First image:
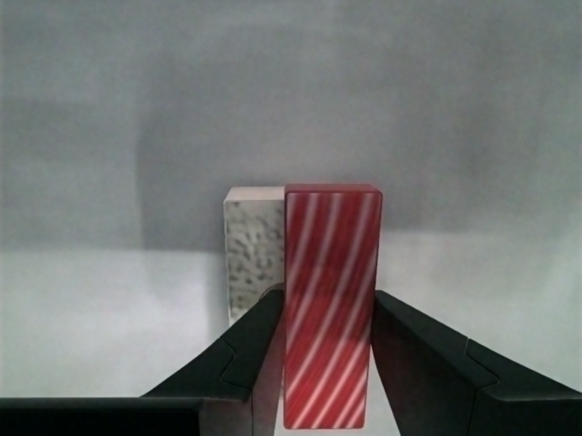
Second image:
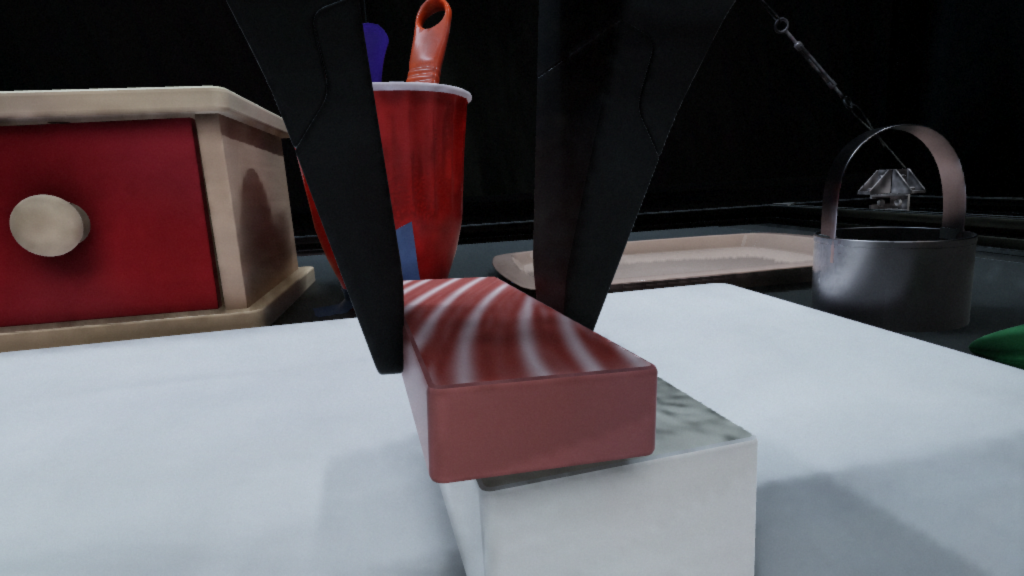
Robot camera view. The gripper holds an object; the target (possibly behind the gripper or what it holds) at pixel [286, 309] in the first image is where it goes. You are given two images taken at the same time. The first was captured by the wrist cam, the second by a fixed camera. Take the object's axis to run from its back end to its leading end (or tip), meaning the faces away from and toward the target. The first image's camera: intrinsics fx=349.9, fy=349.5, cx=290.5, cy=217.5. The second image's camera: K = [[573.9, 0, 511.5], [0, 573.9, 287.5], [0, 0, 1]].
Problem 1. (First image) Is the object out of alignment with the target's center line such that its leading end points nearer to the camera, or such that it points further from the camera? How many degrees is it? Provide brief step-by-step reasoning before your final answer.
If it were straight, the object would be seen about 30° from end-on
It's seen about 30° from end-on
Its back end leans 30 - 30 = 0°
Answer: 0 degrees

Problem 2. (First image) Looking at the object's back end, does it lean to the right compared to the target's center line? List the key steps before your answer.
Leading end at (324, 303)
10 mm back along its center line: (328, 320)
If it were straight, that would be at (330, 320)
The difference has a component of 1.9 px to the left
At about 3.55 px/mm, that's 1.9 / 3.55 = 0.5 mm
Its back end leans asin(0.5 / 10) = 3° that way, so its leading end points to the right
Answer: no

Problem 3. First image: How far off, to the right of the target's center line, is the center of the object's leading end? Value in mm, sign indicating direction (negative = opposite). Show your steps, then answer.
Leading end at (324, 303), target at (286, 309)
Gap along the axis ≈ 1.5 mm
Pushed straight on, it lands at (323, 300)
Its miss has a component of 37.6 px to the right
Scale that way ≈ 3.19 px/mm
Offset = 37.6 / 3.19 = 11.8 mm
Answer: 11.8
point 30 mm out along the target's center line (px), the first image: (295, 375)
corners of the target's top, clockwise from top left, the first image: (222, 199), (349, 198), (340, 400), (232, 406)
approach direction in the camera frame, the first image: [-0.07, -0.25, 0.96]
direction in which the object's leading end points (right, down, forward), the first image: [-0.02, -0.27, 0.96]
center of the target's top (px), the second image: (538, 368)
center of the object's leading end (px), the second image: (477, 373)
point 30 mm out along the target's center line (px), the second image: (530, 196)
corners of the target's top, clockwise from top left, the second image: (413, 332), (565, 314), (763, 431), (479, 486)
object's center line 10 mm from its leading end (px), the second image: (476, 314)
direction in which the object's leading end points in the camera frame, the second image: [0.01, 0.99, 0.16]
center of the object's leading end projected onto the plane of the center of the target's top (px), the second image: (478, 382)
